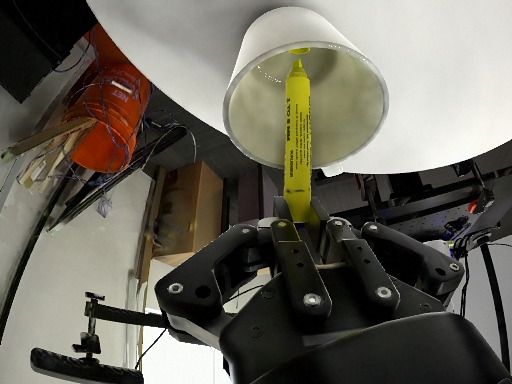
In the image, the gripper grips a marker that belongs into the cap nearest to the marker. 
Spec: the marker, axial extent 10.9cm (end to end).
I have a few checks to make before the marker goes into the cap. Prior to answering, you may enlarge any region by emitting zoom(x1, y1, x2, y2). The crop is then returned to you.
zoom(250, 10, 350, 110)
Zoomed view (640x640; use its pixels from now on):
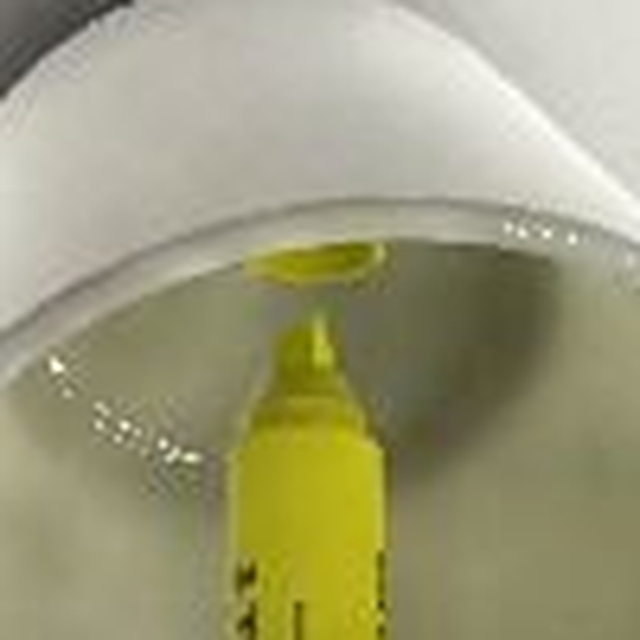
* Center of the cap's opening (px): [305, 253]
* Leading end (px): [304, 316]
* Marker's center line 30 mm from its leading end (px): [311, 577]
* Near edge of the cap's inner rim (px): [304, 224]
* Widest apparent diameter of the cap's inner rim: 137 px
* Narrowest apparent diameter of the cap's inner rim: 56 px
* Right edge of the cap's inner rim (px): [375, 254]
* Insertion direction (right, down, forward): [0.01, -0.99, -0.11]
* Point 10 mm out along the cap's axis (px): [308, 336]
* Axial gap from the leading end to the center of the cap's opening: 7 mm
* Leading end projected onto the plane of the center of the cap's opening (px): [303, 262]
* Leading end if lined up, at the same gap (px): [307, 308]
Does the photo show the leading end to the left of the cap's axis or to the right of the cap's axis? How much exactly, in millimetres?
0 mm
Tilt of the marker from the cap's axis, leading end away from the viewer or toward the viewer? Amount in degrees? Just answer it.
Away, 2 degrees
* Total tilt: 2 degrees
